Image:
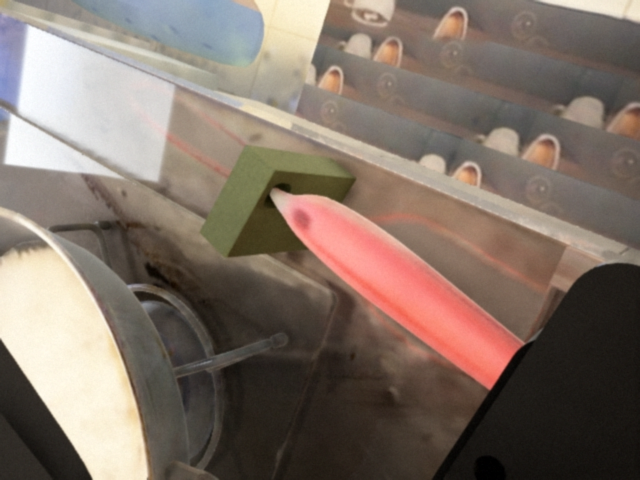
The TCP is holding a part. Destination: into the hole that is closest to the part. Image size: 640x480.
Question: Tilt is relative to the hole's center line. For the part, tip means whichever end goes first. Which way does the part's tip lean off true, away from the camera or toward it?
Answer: Away
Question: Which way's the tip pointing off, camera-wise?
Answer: Away from the camera.
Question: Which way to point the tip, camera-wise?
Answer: Toward the camera.
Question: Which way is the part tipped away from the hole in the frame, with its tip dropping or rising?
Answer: dropping
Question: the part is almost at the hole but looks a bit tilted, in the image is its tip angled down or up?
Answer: its tip is angled down.
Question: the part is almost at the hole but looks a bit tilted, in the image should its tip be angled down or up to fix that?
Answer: its tip should be angled up.
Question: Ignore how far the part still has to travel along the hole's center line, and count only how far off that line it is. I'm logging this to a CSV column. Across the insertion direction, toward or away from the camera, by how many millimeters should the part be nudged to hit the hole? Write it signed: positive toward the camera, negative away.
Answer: -6.6
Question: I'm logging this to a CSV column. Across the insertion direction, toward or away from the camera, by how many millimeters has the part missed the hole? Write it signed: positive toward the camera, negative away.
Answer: 6.6
